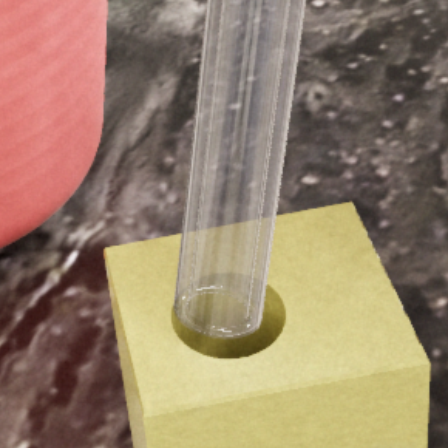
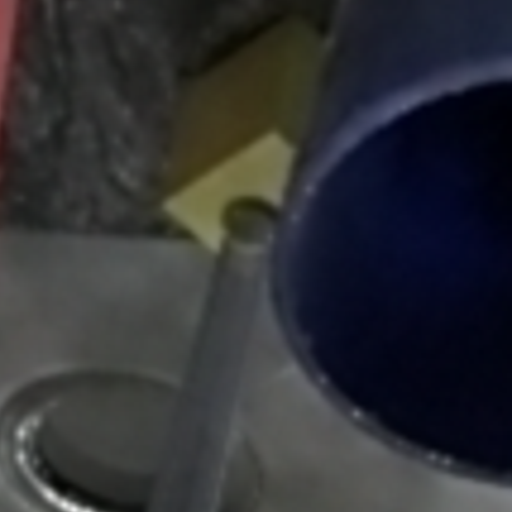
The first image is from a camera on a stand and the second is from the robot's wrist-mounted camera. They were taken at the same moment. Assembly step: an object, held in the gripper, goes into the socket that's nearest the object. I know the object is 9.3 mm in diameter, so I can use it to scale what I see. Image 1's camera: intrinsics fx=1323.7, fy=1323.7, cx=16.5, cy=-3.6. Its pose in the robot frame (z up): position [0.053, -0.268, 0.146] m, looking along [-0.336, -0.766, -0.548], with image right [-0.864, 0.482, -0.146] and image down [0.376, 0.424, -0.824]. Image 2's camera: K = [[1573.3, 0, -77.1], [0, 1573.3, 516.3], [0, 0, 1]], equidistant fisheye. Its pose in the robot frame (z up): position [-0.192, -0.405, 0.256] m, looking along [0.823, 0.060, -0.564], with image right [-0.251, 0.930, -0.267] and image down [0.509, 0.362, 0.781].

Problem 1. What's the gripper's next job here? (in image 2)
Tilt the object's rear end 16.6 degrees away from the camera, pivoting on its leading end. Move the object 1.5 mm toward the camera. Then guide it straight in.
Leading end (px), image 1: (217, 312)
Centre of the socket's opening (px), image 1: (227, 314)
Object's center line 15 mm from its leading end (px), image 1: (232, 188)
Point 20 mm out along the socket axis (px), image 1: (216, 174)
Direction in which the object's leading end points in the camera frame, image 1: [-0.05, 0.93, 0.36]
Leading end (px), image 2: (249, 232)
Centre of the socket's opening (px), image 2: (252, 221)
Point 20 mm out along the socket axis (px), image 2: (237, 295)
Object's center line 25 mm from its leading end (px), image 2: (235, 294)
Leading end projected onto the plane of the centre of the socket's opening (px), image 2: (250, 227)
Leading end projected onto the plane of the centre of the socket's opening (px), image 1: (218, 322)
